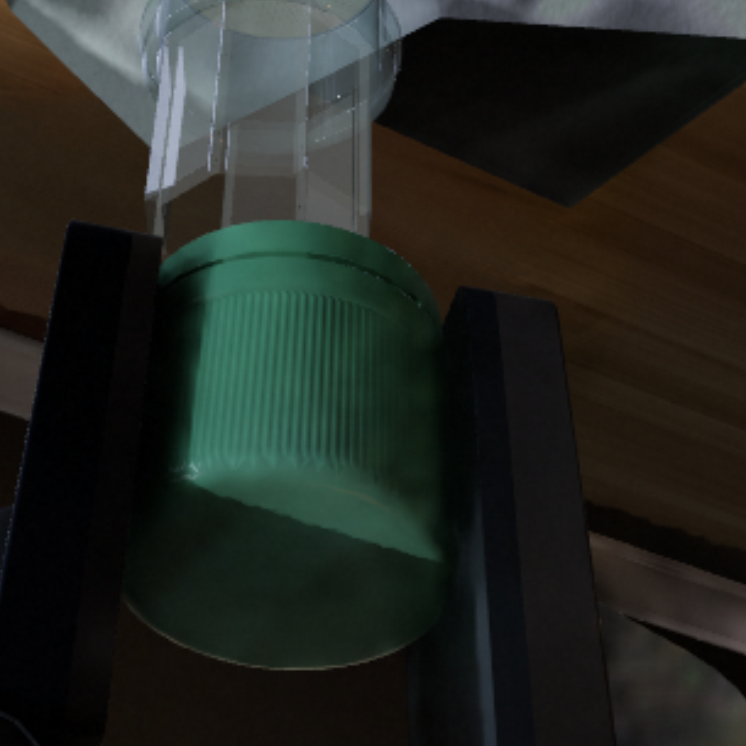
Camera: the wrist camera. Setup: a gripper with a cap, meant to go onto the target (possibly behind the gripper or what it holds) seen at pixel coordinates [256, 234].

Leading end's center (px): (289, 326)
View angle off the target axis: 55°
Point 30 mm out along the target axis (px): (234, 584)

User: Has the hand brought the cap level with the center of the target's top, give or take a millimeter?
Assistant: No
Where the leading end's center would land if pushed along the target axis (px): (292, 238)
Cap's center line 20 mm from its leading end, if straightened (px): (278, 570)
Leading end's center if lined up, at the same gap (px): (251, 321)

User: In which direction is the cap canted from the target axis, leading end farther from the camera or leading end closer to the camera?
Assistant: Farther

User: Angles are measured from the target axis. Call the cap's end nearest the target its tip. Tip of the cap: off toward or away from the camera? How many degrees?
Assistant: Away, 9°

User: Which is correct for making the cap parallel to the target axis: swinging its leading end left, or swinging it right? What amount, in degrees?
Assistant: 0°
